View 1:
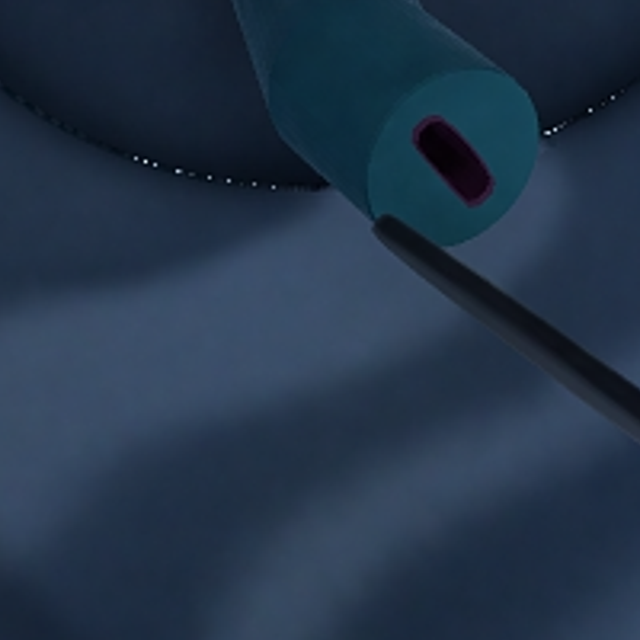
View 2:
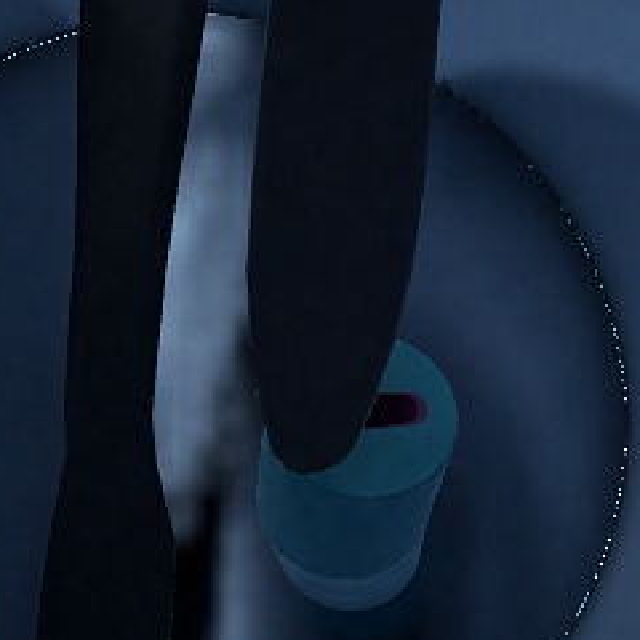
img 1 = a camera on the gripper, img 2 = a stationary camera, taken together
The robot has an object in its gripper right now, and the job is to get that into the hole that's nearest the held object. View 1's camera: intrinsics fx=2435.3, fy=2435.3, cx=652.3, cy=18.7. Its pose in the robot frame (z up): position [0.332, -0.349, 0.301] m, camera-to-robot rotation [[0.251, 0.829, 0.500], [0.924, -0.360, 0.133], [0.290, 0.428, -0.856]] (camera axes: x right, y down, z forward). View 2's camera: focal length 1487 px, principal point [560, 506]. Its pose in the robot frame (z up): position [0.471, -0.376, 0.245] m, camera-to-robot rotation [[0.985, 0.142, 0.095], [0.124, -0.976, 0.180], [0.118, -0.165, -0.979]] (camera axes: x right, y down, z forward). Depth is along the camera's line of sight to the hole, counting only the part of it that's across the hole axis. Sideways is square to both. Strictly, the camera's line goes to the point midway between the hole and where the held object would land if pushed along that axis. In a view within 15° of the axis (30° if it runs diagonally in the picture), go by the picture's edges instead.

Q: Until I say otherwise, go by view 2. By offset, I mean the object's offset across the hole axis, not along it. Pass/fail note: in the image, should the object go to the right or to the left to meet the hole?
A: To the right
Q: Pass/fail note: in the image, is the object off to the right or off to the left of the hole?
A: Off to the left
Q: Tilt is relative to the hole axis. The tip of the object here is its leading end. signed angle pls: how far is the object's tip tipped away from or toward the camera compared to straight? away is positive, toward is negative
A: -3°
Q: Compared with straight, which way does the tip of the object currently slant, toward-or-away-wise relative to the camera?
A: Toward the camera
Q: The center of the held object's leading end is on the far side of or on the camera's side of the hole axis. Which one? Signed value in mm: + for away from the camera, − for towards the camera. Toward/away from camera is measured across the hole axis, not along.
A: -12.5
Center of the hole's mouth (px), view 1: [455, 160]
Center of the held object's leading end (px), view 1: [390, 232]
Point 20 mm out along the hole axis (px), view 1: [558, 246]
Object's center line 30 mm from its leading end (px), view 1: [565, 360]
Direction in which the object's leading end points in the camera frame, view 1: [-0.59, -0.31, 0.74]
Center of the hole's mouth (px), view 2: [364, 411]
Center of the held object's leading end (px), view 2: [312, 461]
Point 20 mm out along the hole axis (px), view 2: [387, 310]
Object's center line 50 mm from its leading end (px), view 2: [343, 89]
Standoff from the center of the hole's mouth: 10.3 mm
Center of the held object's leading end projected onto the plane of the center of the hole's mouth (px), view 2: [304, 506]
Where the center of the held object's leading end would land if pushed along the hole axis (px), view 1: [340, 186]
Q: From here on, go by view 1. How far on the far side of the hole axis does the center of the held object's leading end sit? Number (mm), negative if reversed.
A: -9.0
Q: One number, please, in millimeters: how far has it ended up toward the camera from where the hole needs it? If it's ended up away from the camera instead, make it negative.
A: +9.0 mm
